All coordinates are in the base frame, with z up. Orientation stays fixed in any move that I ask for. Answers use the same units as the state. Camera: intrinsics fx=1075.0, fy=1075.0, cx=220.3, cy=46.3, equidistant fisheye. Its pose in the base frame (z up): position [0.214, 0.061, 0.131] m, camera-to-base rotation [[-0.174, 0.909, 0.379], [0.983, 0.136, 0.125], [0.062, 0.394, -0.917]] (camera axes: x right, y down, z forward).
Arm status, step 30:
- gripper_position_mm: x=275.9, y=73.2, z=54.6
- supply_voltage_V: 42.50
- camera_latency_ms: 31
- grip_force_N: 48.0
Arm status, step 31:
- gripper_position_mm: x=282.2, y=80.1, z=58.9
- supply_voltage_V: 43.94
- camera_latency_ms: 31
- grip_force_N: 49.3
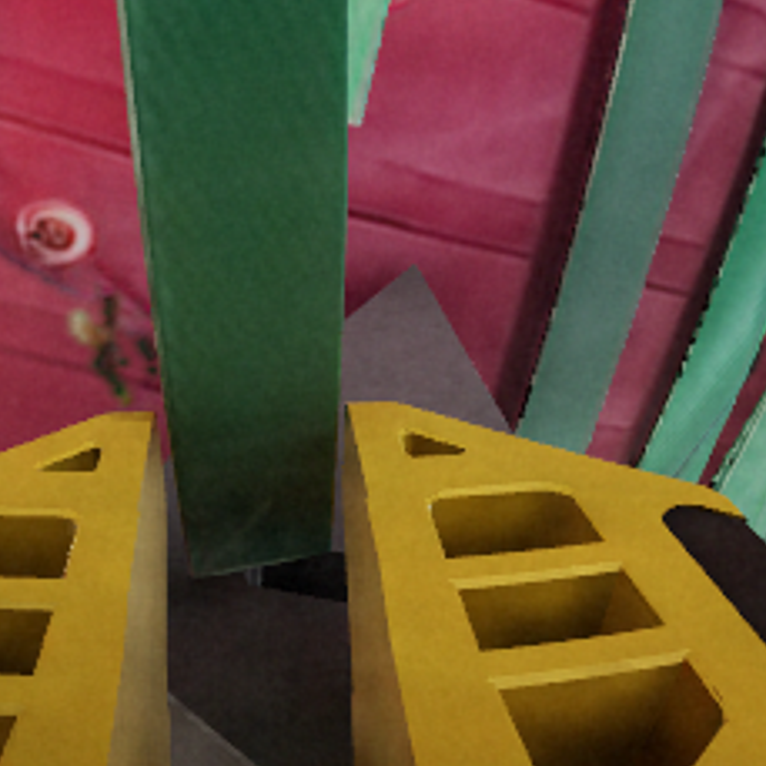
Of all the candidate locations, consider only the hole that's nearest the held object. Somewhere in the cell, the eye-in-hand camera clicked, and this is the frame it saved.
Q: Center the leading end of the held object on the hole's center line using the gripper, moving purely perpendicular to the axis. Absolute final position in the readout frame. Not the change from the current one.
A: x=280.7, y=89.0, z=55.8
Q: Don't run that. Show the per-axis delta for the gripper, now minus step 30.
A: x=6.3, y=6.9, z=4.3
